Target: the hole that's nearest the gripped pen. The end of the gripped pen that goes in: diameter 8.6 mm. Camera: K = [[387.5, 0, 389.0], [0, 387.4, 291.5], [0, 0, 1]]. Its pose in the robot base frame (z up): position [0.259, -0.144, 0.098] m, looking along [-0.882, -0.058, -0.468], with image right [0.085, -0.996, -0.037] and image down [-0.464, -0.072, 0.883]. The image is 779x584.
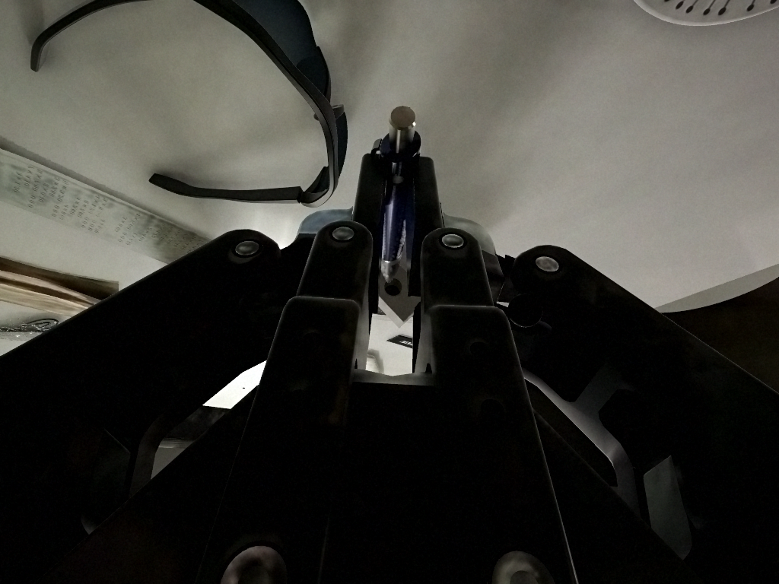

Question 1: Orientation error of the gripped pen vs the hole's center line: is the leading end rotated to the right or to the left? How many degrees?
right, 1°

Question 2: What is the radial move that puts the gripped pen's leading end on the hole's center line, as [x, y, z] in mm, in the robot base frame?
[0.1, -3.7, 0.1]

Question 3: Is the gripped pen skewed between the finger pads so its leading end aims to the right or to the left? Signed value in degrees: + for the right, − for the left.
0

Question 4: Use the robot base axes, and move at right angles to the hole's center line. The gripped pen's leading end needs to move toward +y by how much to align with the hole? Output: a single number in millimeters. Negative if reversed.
-3.7

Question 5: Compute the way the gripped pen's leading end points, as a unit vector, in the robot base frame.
[-0.97, -0.05, -0.24]

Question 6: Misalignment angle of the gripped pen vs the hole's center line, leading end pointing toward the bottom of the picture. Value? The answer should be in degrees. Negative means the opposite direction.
3
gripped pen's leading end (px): [388, 281]
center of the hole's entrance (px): [393, 286]
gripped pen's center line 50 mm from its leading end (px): [390, 253]
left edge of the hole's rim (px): [384, 286]
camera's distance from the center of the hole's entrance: 24.9 cm
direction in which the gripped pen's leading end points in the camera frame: [-0.03, 0.24, 0.97]
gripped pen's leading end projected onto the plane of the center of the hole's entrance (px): [387, 286]
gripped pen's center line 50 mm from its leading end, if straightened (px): [391, 259]
